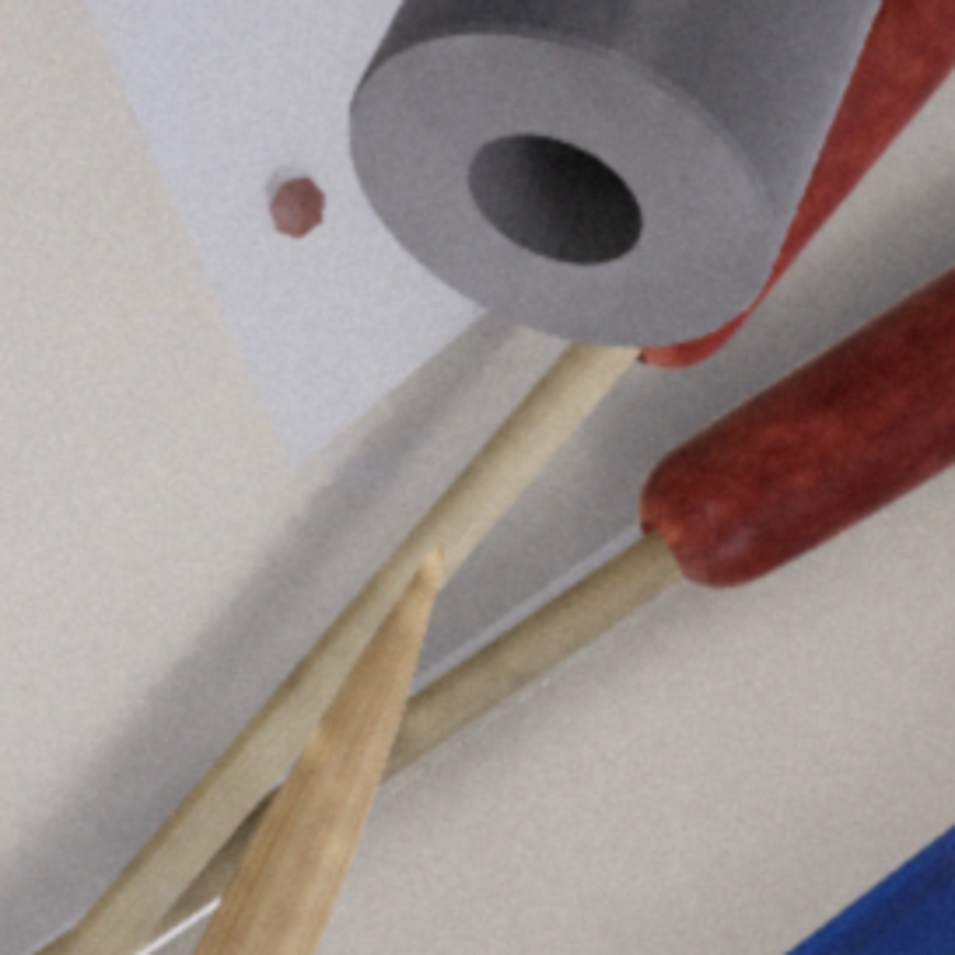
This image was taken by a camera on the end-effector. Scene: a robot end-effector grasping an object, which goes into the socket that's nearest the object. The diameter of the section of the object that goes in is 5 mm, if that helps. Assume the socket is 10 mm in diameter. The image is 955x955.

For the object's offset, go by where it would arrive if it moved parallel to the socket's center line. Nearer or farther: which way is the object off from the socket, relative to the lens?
Nearer
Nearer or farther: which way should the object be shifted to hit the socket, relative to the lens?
Farther
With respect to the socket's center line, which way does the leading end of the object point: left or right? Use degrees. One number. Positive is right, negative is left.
0.1
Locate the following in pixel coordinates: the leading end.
[443, 542]
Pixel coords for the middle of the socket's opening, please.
[554, 201]
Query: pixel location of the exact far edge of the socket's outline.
[531, 252]
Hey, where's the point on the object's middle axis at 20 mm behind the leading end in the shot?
[277, 903]
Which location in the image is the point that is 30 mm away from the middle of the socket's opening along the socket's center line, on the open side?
[341, 653]
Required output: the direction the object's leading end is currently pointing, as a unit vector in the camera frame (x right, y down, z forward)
[0.38, -0.80, 0.46]
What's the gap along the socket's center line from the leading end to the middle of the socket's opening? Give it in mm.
24.7 mm
